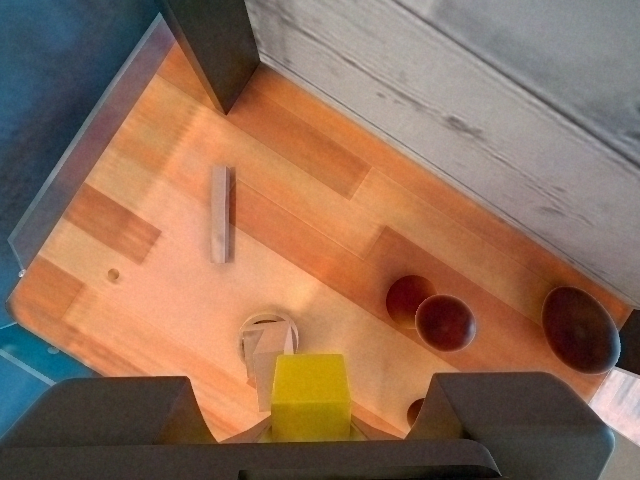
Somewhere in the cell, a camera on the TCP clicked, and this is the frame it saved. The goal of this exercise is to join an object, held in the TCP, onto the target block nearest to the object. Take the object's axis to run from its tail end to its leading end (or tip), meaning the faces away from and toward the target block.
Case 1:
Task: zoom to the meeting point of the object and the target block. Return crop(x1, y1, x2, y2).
crop(190, 230, 440, 480)
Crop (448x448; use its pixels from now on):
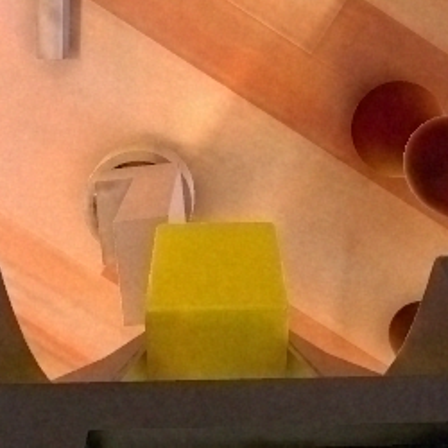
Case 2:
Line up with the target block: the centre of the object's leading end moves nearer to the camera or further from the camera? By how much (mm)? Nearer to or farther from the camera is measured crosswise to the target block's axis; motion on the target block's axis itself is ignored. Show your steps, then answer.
Leading end at (216, 320), target block at (144, 271)
Gap along the axis ≈ 11.5 mm
Pushed straight on, it lands at (216, 298)
Its miss has a component of 19.6 px further from the camera
Scale that way ≈ 3.61 px/mm
Offset = 19.6 / 3.61 = 5.4 mm
=> 5.4 mm nearer
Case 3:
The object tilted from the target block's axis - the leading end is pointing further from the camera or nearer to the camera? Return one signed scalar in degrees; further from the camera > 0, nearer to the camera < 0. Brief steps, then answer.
If it were straight, the object would be seen about 28° from end-on
It's seen about 44° from end-on
Its tail end leans 44 - 28 = 16° further from the camera, so its leading end points nearer to the camera
=> -16
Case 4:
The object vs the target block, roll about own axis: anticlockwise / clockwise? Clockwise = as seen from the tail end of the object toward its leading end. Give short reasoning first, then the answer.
Across its leading end, its midline runs from (159, 321) to (272, 319)
Matched to the target block, that would run from (160, 326) to (272, 314)
So it's rolled about 6° clockwise
=> clockwise
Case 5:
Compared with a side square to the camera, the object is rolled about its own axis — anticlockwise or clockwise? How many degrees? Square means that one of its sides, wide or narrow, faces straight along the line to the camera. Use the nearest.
0 degrees
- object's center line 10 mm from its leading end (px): (216, 352)
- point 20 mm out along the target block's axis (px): (134, 308)
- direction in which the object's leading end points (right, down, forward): [-0.03, -0.29, 0.96]
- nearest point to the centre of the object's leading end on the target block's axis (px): (139, 291)
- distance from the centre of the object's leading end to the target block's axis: 21.3 mm
